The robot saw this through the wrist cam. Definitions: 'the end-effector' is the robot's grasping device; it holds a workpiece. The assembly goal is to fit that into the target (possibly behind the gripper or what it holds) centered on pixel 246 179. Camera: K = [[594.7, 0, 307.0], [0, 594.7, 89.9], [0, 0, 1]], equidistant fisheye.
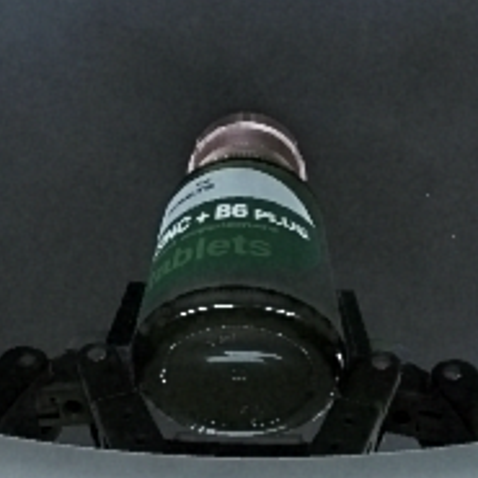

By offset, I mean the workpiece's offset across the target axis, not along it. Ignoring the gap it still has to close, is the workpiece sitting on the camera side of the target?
No
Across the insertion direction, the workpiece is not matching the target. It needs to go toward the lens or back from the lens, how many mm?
Toward the lens, 4.2 mm.
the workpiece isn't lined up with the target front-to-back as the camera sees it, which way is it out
back, away from the camera
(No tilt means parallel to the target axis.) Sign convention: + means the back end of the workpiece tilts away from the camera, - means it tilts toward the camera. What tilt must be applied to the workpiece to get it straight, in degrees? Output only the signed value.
-6
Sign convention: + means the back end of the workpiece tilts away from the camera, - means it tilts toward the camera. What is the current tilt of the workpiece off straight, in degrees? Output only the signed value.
+6
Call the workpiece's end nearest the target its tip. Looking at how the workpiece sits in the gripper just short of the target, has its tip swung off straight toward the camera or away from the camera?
Its tip has swung 6° toward the camera.
